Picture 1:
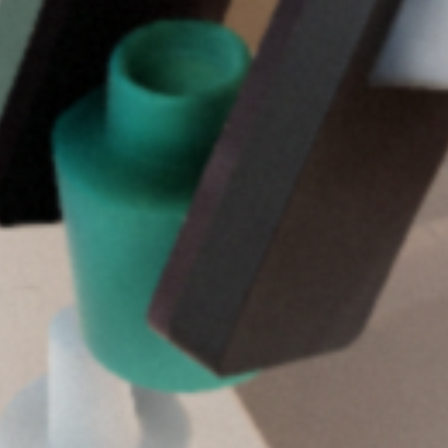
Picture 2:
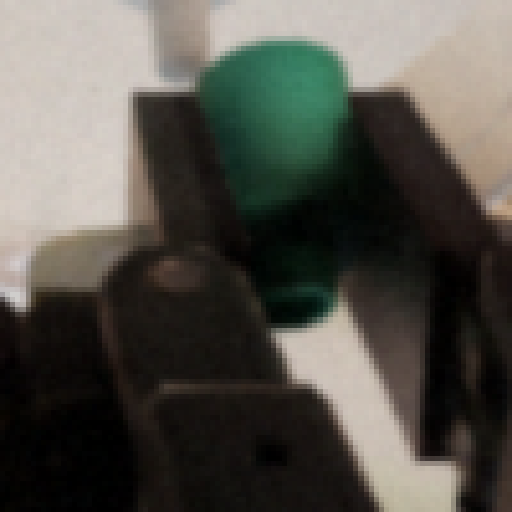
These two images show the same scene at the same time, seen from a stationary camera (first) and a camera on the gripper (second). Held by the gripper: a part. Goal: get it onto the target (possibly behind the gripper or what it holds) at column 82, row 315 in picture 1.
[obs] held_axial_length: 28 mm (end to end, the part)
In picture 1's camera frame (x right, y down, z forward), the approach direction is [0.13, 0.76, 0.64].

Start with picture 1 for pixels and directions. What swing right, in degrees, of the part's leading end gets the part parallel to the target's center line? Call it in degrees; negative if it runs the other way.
0
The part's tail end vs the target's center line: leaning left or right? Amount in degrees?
0 degrees
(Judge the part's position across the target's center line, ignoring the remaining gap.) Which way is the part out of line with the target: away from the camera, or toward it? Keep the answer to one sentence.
It is out of line toward the camera.
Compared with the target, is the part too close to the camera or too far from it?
Too close
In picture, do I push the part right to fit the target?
No
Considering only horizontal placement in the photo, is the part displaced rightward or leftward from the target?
It's displaced rightward.
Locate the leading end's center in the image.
[189, 317]
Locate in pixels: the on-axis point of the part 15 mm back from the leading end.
[184, 183]
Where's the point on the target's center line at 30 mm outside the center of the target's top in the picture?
[60, 40]
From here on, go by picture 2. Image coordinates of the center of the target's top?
[183, 80]
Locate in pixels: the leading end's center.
[267, 83]
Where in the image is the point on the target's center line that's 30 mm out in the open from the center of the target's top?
[197, 321]
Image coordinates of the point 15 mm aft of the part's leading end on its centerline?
[278, 201]
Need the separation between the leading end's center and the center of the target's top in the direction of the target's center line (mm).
2.9
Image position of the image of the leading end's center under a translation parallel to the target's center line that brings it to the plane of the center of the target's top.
[265, 62]
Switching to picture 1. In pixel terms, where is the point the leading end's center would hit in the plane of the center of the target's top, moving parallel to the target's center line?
[189, 341]
